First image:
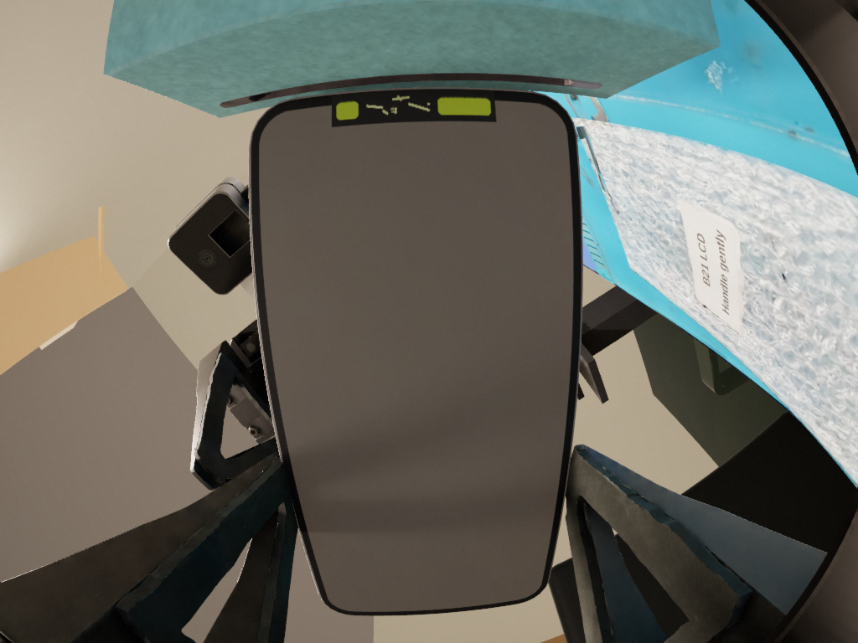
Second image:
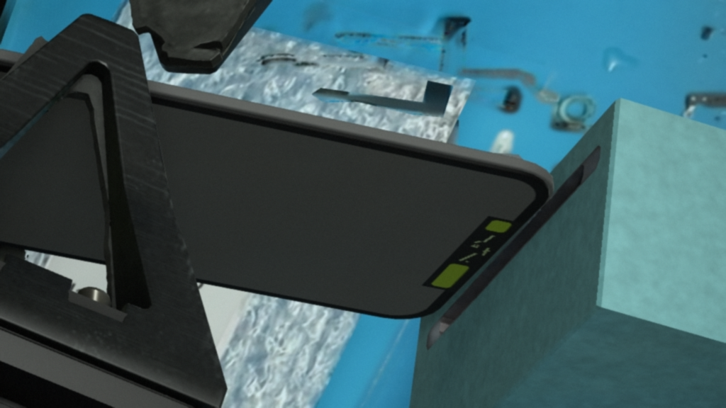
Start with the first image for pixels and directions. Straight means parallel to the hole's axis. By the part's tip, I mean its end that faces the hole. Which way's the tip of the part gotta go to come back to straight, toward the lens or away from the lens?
Toward
